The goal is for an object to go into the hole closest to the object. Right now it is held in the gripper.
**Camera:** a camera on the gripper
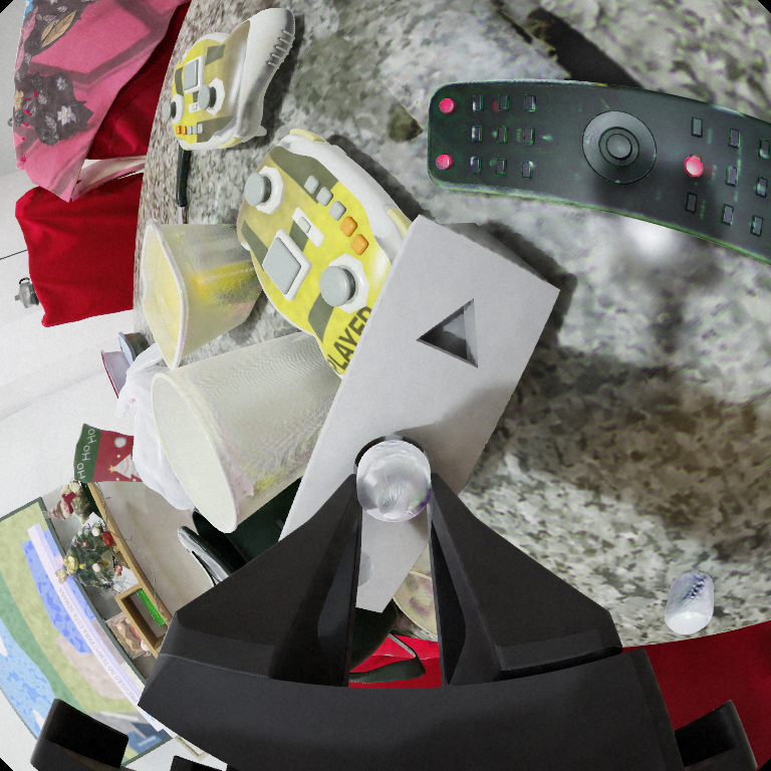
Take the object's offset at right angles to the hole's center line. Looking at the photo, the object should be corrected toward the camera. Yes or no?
No
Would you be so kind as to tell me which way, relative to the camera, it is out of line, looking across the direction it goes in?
Toward the camera
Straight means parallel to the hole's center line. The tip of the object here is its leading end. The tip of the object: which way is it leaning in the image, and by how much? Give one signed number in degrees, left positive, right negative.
-5.6°
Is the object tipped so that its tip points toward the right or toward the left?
Its tip points toward the right.
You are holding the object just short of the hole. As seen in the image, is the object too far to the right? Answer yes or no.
Yes
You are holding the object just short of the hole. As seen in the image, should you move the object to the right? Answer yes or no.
No
